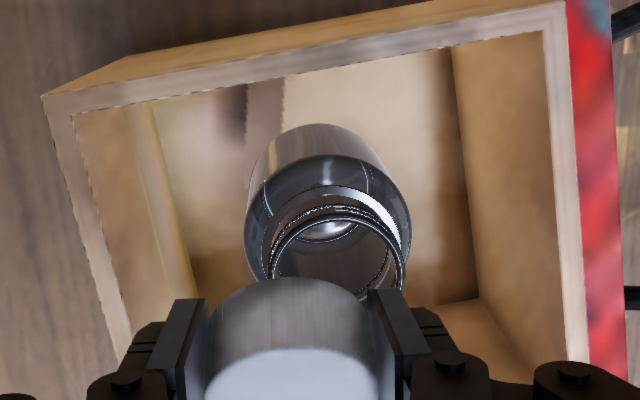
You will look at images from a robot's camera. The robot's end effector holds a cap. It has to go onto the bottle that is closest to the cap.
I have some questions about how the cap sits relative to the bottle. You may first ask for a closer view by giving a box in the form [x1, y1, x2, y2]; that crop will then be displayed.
[150, 30, 520, 400]
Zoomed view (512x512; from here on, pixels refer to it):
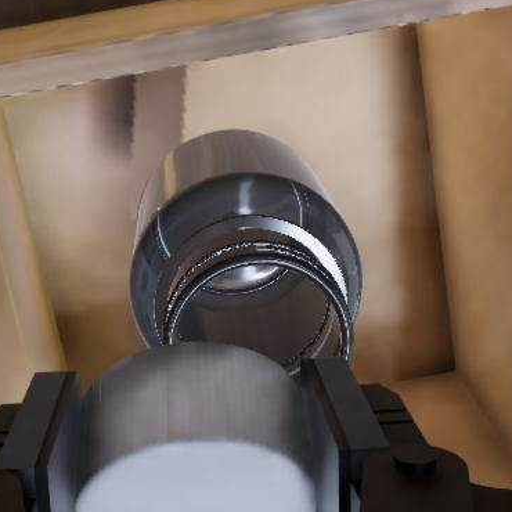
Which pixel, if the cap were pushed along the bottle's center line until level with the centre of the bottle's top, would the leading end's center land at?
(191, 393)
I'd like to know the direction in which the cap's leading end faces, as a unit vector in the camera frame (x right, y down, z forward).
[-0.07, -0.66, 0.75]
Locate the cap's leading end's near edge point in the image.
(177, 341)
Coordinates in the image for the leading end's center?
(192, 417)
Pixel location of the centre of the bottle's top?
(259, 346)
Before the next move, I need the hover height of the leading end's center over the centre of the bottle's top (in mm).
8.8
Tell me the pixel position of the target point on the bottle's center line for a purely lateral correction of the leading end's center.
(264, 367)
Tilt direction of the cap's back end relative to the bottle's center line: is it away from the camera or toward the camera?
Away
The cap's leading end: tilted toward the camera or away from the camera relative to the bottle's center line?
Toward
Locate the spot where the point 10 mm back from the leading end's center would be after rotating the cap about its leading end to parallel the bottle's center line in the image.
(194, 447)
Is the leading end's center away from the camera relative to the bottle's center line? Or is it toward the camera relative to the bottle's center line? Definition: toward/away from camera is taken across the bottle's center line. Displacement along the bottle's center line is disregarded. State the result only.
Away
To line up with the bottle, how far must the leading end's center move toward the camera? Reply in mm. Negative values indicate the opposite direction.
7.1
